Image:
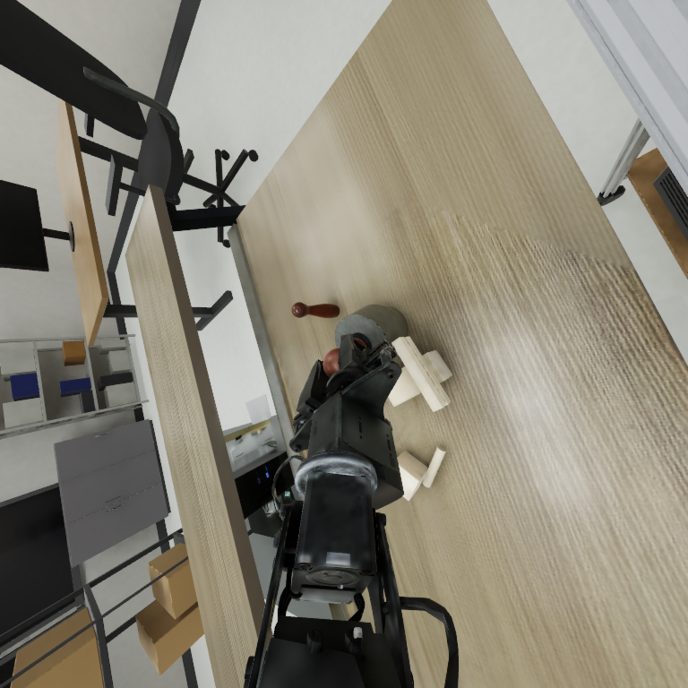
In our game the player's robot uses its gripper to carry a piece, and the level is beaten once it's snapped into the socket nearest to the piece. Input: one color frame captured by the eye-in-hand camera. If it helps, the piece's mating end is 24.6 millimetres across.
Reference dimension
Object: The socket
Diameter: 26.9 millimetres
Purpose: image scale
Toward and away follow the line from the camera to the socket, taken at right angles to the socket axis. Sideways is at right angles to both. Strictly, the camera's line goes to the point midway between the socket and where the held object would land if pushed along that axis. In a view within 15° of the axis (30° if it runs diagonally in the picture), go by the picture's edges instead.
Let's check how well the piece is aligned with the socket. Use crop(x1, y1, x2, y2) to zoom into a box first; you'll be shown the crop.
crop(280, 300, 390, 410)
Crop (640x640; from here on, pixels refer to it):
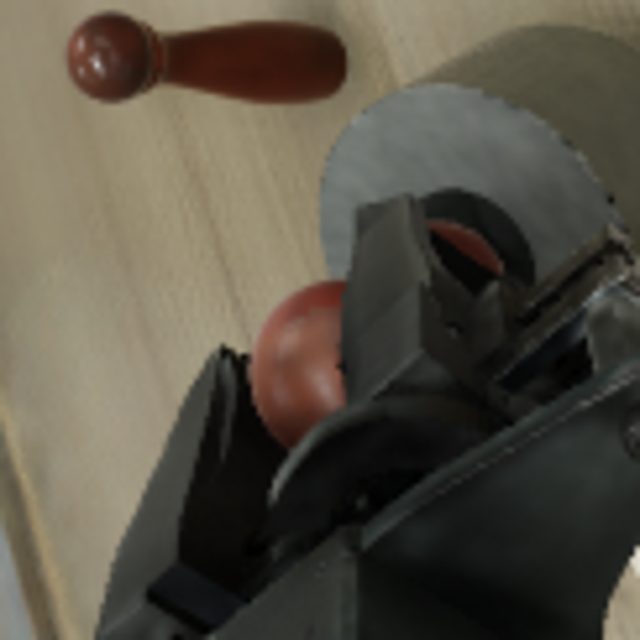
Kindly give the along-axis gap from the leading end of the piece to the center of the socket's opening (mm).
6.9
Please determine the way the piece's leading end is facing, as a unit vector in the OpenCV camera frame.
[0.33, -0.25, 0.91]
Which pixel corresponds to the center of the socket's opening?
(466, 260)
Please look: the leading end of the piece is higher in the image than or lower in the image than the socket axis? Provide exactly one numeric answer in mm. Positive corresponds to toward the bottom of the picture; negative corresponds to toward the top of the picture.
+0.8
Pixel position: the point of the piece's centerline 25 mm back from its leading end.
(397, 327)
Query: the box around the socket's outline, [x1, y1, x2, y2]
[400, 189, 535, 330]
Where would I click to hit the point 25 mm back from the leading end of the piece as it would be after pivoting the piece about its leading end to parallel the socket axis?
(362, 348)
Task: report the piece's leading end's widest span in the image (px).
134
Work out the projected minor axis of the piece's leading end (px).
123
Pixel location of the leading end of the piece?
(444, 284)
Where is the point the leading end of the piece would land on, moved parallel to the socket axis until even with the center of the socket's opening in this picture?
(464, 268)
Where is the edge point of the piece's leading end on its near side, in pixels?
(493, 244)
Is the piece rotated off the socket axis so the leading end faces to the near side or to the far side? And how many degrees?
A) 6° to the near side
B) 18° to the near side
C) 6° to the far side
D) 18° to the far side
D
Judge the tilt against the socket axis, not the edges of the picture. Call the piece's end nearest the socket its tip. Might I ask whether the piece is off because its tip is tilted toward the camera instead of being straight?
No
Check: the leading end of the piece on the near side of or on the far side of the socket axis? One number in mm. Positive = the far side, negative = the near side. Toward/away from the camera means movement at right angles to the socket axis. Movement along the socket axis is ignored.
+1.3
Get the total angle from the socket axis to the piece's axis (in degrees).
18
